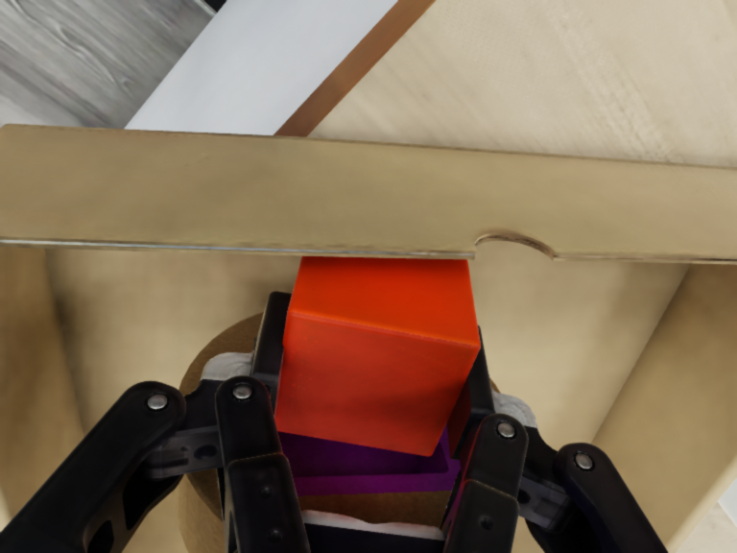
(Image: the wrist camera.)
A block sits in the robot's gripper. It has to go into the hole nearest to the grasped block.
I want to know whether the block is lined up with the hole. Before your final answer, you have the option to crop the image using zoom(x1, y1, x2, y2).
zoom(190, 140, 530, 480)
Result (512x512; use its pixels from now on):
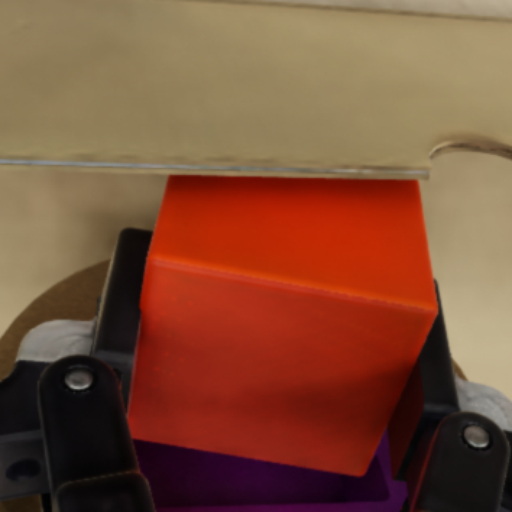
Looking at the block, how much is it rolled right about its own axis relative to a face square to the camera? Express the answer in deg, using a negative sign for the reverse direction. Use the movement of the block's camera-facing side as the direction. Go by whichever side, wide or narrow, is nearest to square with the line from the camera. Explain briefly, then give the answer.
Across its leading end, its midline runs from x=140, y=345 to x=361, y=384
Square to the camera, that would run from x=144, y=335 to x=360, y=395
So it's rolled about 7° right
=> +7
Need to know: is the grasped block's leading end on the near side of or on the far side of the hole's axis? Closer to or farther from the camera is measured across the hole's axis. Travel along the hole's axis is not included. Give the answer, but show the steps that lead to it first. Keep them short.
Leading end at x=252, y=365, hole at x=245, y=399
Gap along the axis ≈ 5.5 mm
Pushed straight in, it lands at x=248, y=382
Its miss has a component of 17.2 px to the far side
Scale that way ≈ 3.19 px/mm
Offset = 17.2 / 3.19 = 5.4 mm
=> far side
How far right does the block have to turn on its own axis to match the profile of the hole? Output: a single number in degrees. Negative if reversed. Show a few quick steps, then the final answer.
Across its leading end, its midline runs from x=140, y=345 to x=361, y=384
Matched to the hole, that would run from x=139, y=363 to x=358, y=367
So it's rolled about 12° left
=> +12
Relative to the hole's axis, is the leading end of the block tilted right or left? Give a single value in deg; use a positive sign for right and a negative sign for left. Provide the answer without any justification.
-1
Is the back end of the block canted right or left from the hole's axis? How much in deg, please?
right, 1°
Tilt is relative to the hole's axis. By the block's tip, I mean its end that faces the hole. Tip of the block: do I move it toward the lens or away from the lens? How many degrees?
Toward the lens, 3°
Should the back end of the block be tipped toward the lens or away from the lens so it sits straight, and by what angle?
Away from the lens, 3°
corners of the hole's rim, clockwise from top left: x=121, y=313, x=333, y=318, x=392, y=501, x=128, y=508
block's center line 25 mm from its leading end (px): x=273, y=286
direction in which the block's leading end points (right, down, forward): [-0.19, 0.78, 0.60]
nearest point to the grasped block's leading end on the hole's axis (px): x=249, y=382
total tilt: 3°
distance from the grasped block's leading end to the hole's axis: 5.4 mm
